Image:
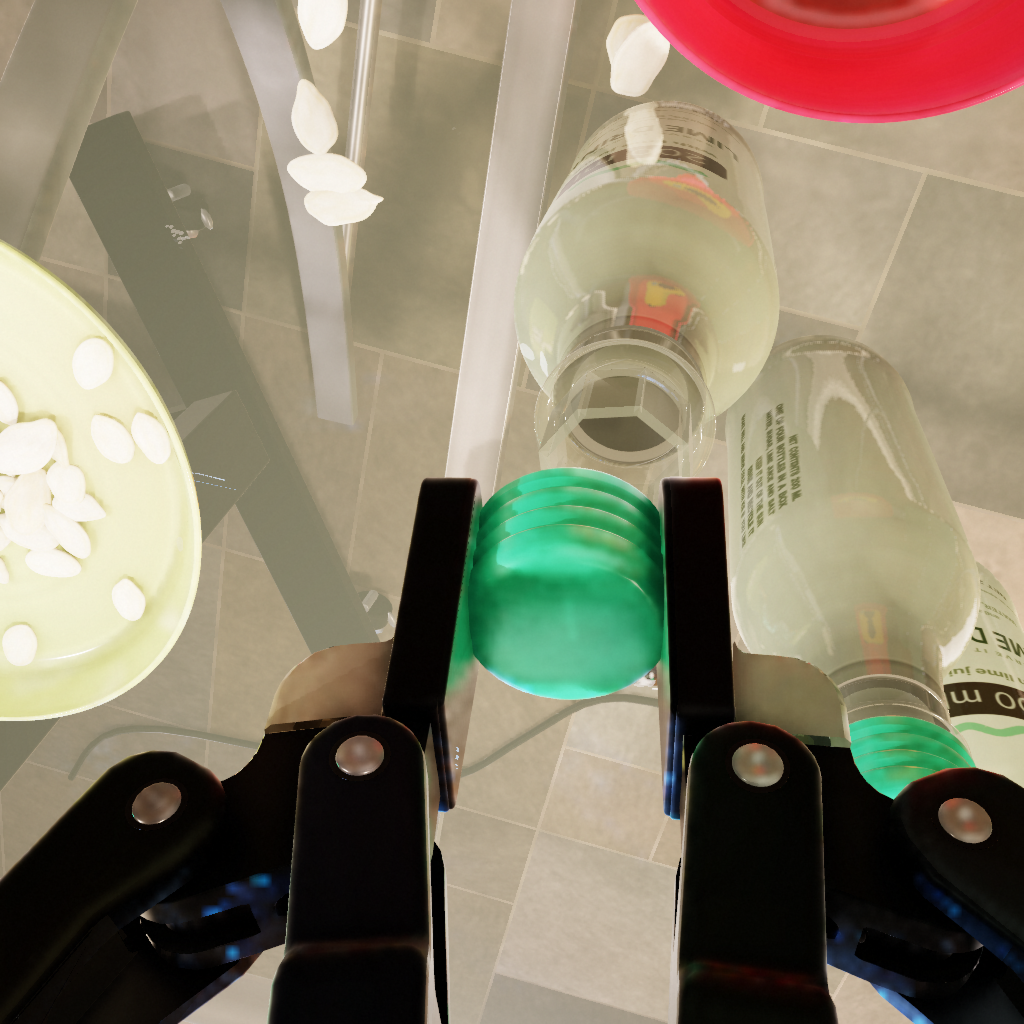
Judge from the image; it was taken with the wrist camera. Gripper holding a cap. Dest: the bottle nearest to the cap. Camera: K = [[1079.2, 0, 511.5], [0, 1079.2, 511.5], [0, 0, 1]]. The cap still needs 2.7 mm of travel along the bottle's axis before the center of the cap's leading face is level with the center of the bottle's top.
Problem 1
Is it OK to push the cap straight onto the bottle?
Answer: No. Swing the cap's tail end 6 degrees to the left and 8 degrees toward the viewer, pivoting on its leading end. Shift the cap 4.0 mm to the right and 9.7 mm toward the viewer. Then guide it straight on.
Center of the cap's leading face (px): (570, 543)
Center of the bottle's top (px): (614, 475)
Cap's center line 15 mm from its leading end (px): (566, 621)
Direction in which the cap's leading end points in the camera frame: [0.07, -0.61, 0.79]
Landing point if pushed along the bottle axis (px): (572, 533)
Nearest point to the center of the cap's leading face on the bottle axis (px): (613, 485)
